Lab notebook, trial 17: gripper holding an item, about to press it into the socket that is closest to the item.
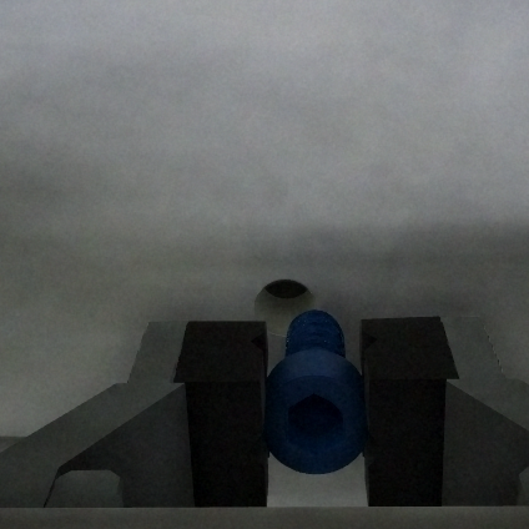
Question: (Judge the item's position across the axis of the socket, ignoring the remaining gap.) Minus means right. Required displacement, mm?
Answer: 4 mm
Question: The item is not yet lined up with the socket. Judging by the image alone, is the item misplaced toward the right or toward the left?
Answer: Toward the right
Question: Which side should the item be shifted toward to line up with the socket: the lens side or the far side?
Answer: the lens side
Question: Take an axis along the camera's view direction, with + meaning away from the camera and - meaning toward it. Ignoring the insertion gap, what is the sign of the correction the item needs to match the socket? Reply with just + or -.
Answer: -
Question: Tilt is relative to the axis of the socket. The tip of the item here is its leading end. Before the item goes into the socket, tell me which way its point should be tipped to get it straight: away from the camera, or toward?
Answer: Toward
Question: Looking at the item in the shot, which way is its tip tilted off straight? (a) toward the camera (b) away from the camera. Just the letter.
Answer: b
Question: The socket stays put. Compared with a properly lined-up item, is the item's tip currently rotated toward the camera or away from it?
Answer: The tip is rotated 5° away from the camera.
